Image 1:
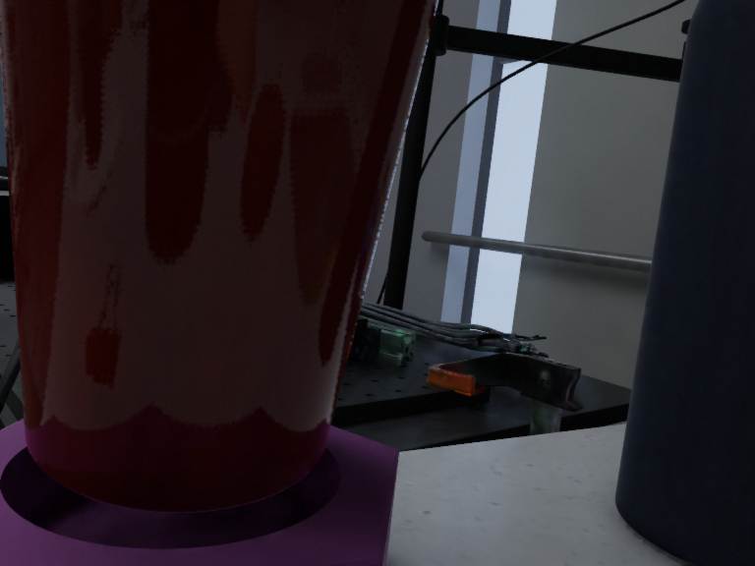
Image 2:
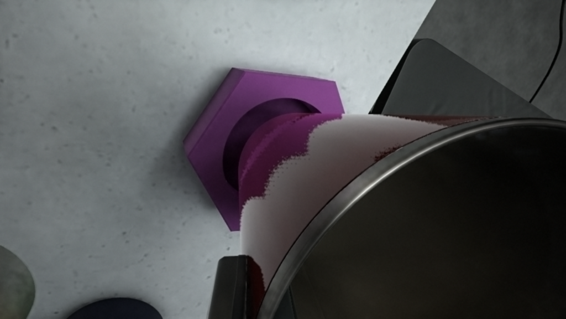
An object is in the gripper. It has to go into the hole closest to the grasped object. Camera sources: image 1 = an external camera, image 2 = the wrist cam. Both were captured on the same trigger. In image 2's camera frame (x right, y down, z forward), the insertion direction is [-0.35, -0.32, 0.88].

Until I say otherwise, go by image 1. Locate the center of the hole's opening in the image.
(183, 463)
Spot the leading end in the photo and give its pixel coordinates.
(186, 423)
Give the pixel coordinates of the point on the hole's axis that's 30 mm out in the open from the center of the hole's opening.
(193, 338)
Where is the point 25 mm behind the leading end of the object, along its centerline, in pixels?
(195, 329)
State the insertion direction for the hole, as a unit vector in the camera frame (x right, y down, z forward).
[-0.11, 0.99, 0.11]
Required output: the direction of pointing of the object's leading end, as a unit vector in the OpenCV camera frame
[-0.18, 0.94, 0.28]
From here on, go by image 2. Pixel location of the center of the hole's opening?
(282, 158)
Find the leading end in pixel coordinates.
(294, 169)
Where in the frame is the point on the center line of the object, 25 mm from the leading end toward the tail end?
(306, 181)
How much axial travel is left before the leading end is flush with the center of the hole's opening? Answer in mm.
6.7 mm
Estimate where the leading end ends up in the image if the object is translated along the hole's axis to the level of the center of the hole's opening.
(290, 166)
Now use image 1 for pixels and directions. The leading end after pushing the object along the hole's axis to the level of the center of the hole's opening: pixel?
(184, 450)
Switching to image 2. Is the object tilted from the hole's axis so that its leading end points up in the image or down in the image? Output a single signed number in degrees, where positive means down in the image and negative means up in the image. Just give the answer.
7
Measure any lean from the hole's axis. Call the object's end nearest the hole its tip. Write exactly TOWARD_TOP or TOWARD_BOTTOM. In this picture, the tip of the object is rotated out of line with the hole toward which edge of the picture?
TOWARD_BOTTOM
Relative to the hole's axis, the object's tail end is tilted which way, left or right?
left
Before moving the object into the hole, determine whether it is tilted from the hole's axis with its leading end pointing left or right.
right
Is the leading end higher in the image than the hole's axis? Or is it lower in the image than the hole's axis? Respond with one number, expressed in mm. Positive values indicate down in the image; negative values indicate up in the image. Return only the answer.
6.0
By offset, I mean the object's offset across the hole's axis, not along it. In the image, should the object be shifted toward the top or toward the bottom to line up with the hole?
Toward the top
